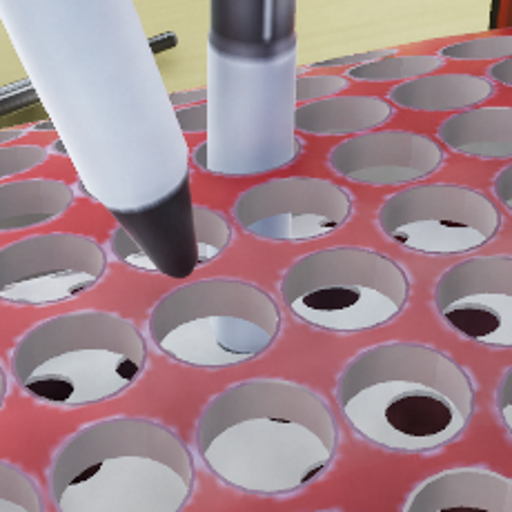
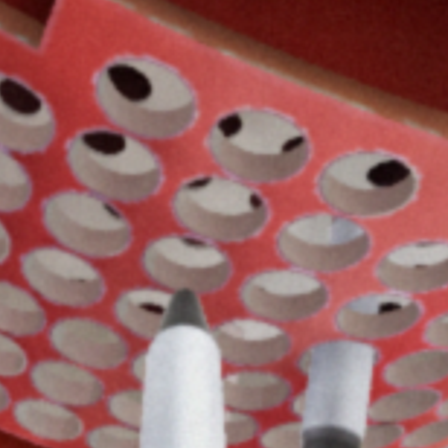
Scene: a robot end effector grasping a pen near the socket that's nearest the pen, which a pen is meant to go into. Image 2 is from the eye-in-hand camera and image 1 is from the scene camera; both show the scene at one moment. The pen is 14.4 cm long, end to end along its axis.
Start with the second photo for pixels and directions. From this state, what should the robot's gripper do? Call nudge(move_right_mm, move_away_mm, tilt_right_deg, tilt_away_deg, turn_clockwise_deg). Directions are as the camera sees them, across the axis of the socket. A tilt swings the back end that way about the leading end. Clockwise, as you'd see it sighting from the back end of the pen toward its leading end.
nudge(-0.6, 3.2, -7, 14, 0)

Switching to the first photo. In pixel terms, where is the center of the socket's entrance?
(216, 322)

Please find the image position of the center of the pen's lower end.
(182, 270)

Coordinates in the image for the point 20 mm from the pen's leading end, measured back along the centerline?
(111, 108)

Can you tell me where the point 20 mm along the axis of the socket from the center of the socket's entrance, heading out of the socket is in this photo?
(208, 163)

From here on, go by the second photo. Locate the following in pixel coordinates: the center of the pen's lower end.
(184, 294)

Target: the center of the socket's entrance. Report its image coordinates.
(185, 265)

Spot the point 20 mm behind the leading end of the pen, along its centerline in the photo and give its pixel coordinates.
(183, 390)

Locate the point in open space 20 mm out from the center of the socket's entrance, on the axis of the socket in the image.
(163, 373)

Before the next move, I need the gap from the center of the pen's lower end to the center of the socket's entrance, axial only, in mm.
8

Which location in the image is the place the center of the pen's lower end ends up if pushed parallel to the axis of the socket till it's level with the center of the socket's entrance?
(192, 253)

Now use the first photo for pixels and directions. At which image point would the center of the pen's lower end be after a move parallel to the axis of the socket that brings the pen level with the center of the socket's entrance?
(187, 329)
